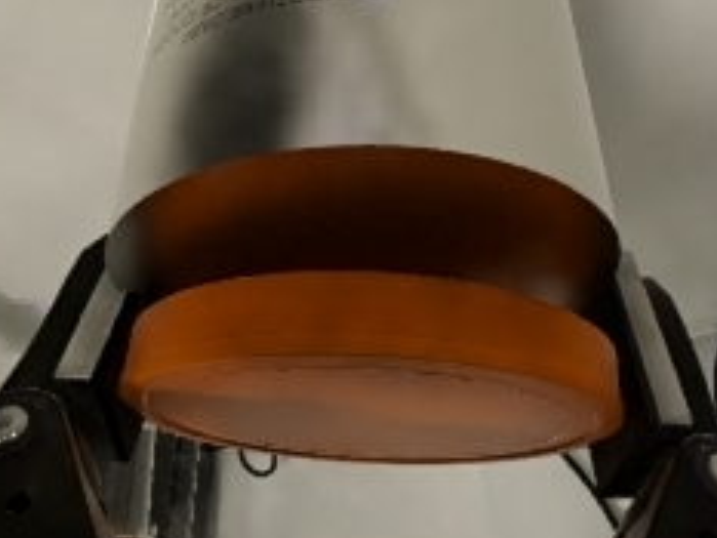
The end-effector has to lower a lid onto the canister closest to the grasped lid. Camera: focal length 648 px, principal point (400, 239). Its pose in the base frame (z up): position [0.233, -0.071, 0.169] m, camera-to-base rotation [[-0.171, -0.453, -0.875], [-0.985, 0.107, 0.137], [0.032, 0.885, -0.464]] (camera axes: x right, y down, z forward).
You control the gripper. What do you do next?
Tilt the lid's tail end 4.0° right, pivoting on its leading end. Move the lid 1 mm left and 16 mm toward the camera. Then slide it straight on.
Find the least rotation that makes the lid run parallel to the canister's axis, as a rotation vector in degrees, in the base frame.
[4, -1, 0]
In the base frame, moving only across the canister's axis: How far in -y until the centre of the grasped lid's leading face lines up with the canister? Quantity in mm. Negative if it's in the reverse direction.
2
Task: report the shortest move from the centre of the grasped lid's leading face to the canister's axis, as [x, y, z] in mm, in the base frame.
[16.1, -2.3, 0.0]
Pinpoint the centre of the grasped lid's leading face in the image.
(375, 367)
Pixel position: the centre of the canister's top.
(368, 289)
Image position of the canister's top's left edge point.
(118, 293)
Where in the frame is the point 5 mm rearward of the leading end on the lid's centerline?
(373, 397)
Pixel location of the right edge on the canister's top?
(608, 285)
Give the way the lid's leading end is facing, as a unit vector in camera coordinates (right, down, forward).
[0.04, -0.89, 0.46]
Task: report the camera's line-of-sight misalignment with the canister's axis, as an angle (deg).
66.7°
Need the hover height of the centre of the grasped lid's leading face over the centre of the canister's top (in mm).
7 mm
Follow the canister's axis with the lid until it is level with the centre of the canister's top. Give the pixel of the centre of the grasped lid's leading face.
(374, 327)
